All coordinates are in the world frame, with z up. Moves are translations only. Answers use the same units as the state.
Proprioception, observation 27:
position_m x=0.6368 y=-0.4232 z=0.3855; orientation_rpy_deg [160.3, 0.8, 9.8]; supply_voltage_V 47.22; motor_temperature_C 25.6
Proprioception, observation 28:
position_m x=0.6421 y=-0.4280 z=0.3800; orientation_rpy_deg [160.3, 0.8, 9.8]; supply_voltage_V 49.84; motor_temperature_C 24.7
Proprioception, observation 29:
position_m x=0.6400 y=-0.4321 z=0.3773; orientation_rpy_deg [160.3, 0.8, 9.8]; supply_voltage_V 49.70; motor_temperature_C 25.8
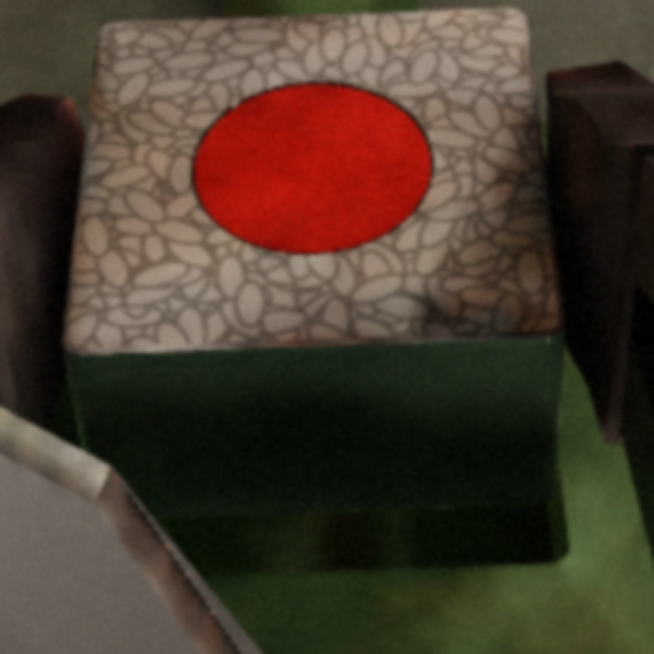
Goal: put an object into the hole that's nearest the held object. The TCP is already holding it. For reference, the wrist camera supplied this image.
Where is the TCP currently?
x=0.6400 y=-0.4321 z=0.3773
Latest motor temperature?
25.8 C
